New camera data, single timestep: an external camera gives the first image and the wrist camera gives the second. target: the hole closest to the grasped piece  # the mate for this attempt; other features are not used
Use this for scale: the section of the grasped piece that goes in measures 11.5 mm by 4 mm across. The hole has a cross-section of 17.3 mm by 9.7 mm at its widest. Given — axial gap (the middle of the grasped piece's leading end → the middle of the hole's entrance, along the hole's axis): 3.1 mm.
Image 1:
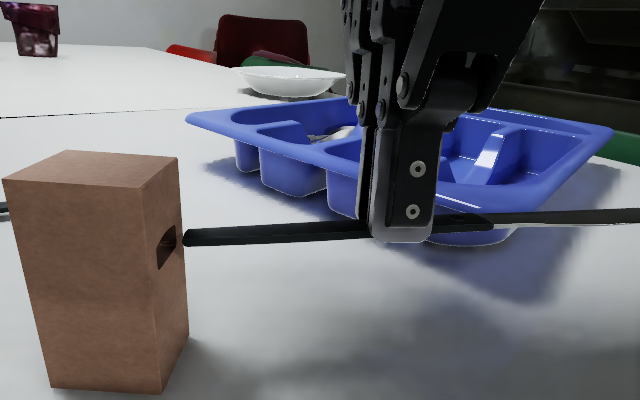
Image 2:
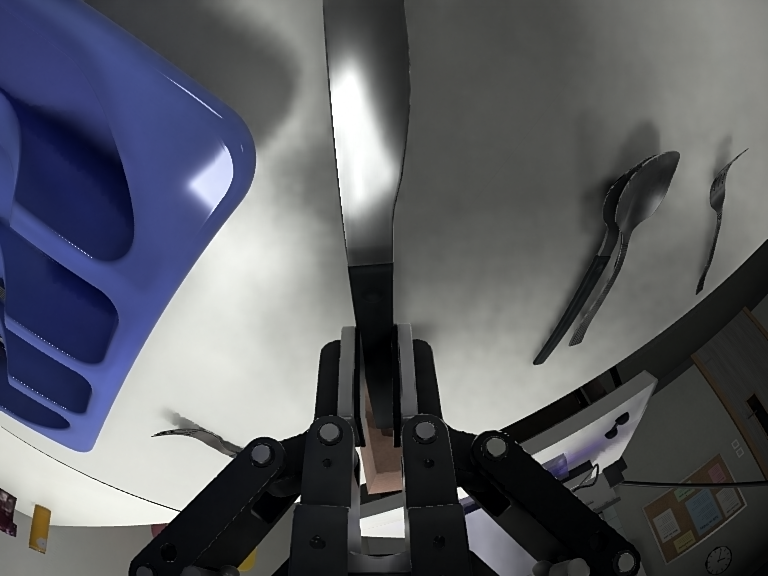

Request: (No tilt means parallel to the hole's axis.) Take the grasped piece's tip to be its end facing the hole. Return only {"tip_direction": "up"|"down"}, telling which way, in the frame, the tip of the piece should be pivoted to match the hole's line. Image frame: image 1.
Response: {"tip_direction": "up"}
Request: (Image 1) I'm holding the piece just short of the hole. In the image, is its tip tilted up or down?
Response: Down
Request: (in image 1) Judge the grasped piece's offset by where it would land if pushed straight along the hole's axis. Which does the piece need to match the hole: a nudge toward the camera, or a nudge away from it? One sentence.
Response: It needs a nudge toward the camera.
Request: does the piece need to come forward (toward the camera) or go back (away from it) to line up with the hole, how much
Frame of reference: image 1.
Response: forward, 6 mm
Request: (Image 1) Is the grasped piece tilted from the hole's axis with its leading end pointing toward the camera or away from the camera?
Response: toward
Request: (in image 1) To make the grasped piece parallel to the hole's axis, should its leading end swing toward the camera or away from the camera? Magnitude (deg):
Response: away, 9°
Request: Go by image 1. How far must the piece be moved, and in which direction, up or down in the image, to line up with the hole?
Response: 3 mm down
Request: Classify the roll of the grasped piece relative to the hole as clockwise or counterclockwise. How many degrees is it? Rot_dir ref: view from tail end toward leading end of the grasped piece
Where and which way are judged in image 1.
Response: clockwise, 6°
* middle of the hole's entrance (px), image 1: [166, 245]
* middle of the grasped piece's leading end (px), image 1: [183, 237]
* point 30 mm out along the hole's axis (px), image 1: [258, 251]
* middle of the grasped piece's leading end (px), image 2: [385, 426]
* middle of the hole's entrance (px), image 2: [396, 428]
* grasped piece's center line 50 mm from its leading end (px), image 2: [381, 379]
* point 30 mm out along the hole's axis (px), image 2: [407, 400]
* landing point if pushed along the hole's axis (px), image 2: [384, 429]
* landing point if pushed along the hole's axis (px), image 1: [174, 236]
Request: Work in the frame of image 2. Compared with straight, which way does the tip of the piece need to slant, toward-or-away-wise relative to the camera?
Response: Toward the camera
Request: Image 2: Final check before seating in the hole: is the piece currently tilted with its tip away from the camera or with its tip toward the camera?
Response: It is tilted with its tip 7° away from the camera.
